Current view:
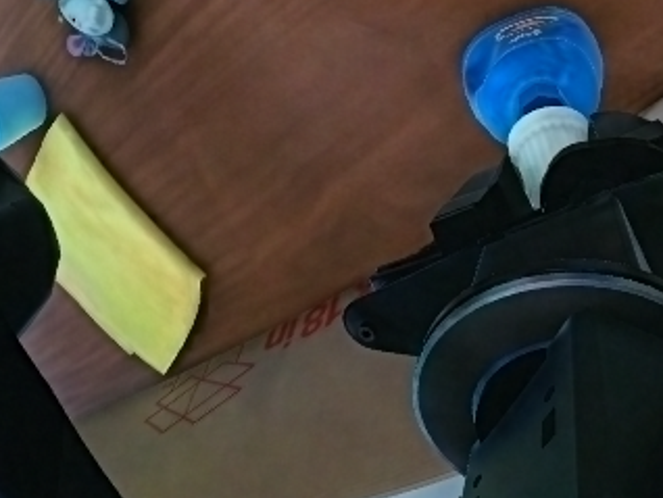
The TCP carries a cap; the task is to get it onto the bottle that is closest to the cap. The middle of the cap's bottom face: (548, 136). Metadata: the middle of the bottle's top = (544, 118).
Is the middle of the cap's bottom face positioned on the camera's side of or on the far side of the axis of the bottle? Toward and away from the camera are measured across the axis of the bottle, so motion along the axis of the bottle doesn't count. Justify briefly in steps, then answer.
Leading end at (548, 136), bottle at (544, 118)
Gap along the axis ≈ 26.0 mm
Pushed straight on, it lands at (542, 111)
Its miss has a component of 7.8 px towards the camera
Scale that way ≈ 2.67 px/mm
Offset = 7.8 / 2.67 = 2.9 mm
=> camera's side

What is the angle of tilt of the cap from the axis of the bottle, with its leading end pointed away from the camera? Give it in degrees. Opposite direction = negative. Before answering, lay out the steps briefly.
Leading end at (548, 136)
10 mm back along its center line: (555, 158)
If it were straight, that would be at (551, 147)
The difference has a component of 13.0 px away from the camera
At about 3.12 px/mm, that's 13.0 / 3.12 = 4.2 mm
Its rear end leans asin(4.2 / 10) = 25° that way, so its leading end points towards the camera
=> -25

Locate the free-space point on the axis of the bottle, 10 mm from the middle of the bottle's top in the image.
(546, 127)
